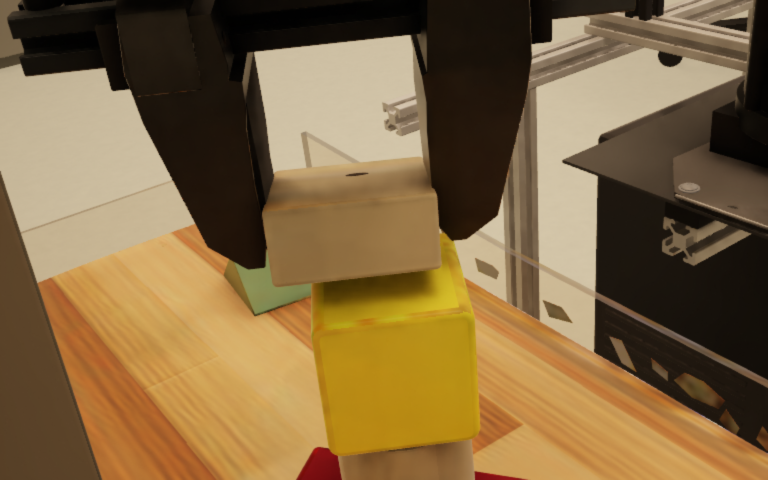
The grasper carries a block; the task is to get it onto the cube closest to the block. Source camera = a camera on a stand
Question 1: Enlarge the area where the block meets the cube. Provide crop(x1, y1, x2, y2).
crop(210, 80, 560, 430)
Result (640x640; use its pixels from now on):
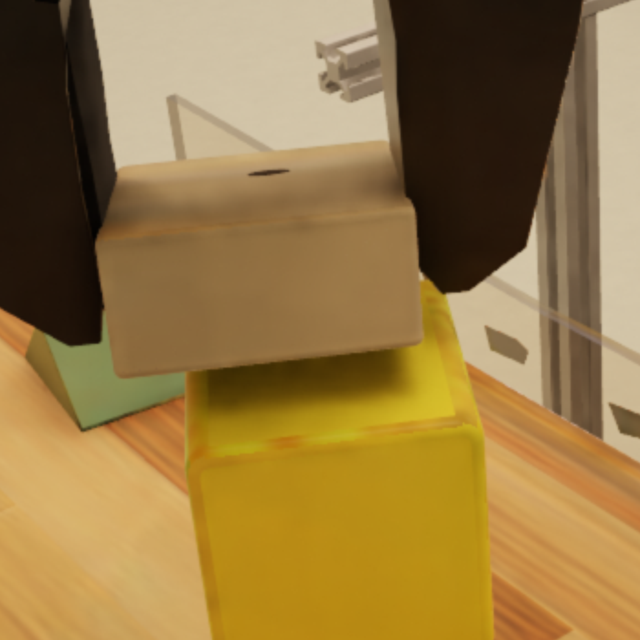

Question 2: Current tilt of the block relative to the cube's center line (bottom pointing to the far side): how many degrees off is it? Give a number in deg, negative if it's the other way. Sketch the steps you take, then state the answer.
If it were straight, the block would be seen about 61° from end-on
It's seen about 72° from end-on
Its back end leans 72 - 61 = 11° to the far side, so its bottom points to the near side
=> -11

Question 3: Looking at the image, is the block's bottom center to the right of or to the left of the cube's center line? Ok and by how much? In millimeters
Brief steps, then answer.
Bottom at (268, 316), cube at (322, 355)
Gap along the axis ≈ 3.4 mm
Pushed straight on, it lands at (271, 344)
Its miss has a component of 49.3 px left
Scale that way ≈ 9.73 px/mm
Offset = 49.3 / 9.73 = 5.1 mm
=> 5.1 mm left

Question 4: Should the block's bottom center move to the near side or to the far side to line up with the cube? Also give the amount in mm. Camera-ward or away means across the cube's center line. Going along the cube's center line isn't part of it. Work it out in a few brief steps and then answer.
Bottom at (268, 316), cube at (322, 355)
Gap along the axis ≈ 3.4 mm
Pushed straight on, it lands at (271, 344)
Its miss has a component of 16.6 px to the far side
Scale that way ≈ 4.94 px/mm
Offset = 16.6 / 4.94 = 3.4 mm
=> 3.4 mm to the near side
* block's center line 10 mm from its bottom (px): (256, 223)
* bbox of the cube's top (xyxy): [184, 273, 478, 450]
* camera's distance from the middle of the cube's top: 17.2 cm
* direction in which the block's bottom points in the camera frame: [0.11, 0.95, 0.30]
